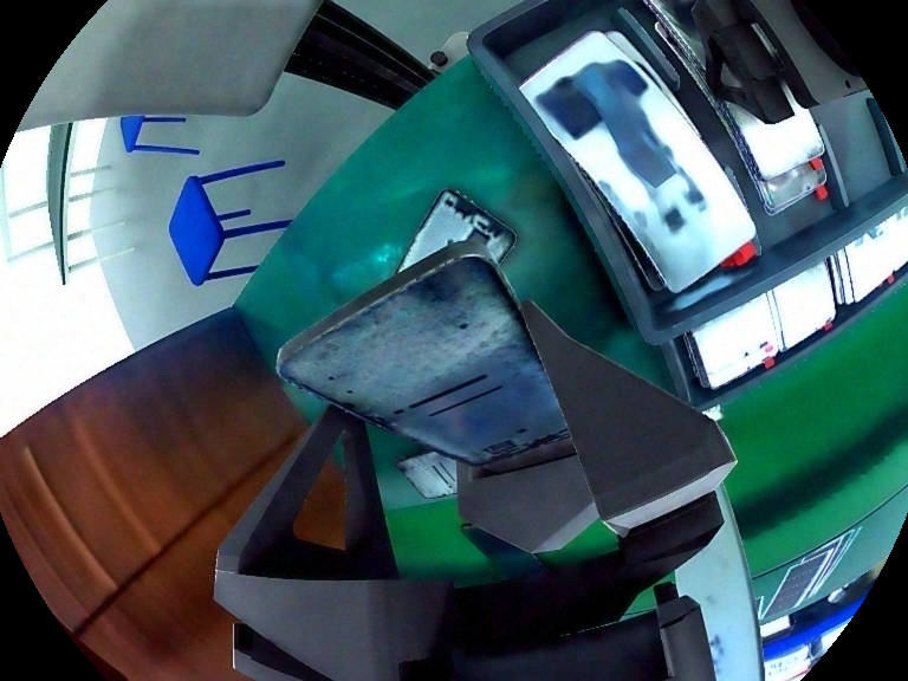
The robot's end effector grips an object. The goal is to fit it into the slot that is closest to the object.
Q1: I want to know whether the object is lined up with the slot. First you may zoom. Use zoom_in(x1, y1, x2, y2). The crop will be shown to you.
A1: zoom_in(160, 100, 690, 630)
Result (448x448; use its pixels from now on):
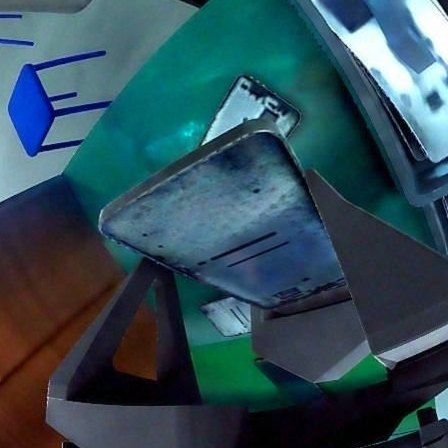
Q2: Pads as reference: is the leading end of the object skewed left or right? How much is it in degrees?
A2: Left, 1°
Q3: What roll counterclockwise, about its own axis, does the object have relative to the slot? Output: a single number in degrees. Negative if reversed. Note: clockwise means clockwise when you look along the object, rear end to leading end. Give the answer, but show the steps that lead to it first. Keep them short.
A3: Across its leading end, its midline runs from (270, 306) to (352, 275)
Matched to the slot, that would run from (270, 300) to (354, 281)
So it's rolled about 8° counterclockwise
Final answer: 8
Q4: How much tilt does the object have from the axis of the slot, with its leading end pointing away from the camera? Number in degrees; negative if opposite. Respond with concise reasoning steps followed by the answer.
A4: Leading end at (310, 292)
50 mm back along its center line: (288, 275)
If it were straight, that would be at (277, 274)
The difference has a component of 10.2 px towards the camera
At about 1.28 px/mm, that's 10.2 / 1.28 = 8.0 mm
Its rear end leans asin(8.0 / 50) = 9° that way, so its leading end points away from the camera
Final answer: 9
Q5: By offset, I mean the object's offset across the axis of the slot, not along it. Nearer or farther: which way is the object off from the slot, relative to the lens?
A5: Nearer
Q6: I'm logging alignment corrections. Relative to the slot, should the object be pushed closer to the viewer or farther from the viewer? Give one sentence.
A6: It should be pushed farther from the viewer.
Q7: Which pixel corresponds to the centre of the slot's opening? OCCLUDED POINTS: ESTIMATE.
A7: (305, 304)
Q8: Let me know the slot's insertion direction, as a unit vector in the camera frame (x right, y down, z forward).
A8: [0.60, 0.47, 0.65]
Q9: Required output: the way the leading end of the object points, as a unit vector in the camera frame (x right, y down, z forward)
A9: [0.46, 0.48, 0.75]
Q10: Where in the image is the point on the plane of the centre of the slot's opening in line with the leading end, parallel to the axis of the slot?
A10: (315, 294)
